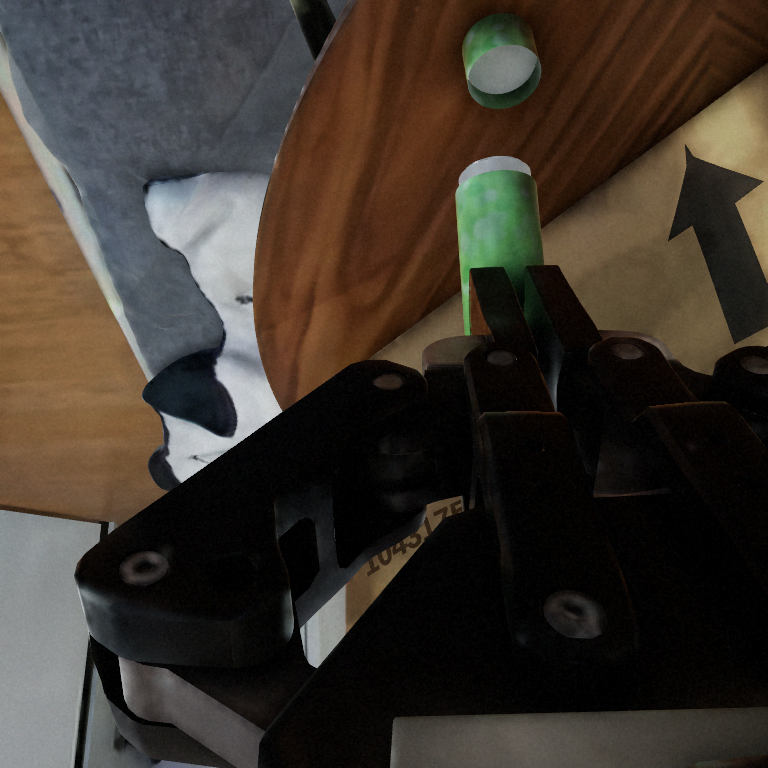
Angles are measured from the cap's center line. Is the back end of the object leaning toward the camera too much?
No
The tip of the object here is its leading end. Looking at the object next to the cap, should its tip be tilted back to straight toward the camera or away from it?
Its tip should be tilted back away from the camera.
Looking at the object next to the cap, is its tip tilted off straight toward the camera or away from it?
Its tip is tilted off toward the camera.
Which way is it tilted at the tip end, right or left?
right
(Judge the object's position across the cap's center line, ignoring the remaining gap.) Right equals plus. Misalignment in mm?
-7 mm
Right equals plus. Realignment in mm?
7 mm
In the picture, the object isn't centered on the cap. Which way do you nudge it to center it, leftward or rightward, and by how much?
Rightward, 7 mm
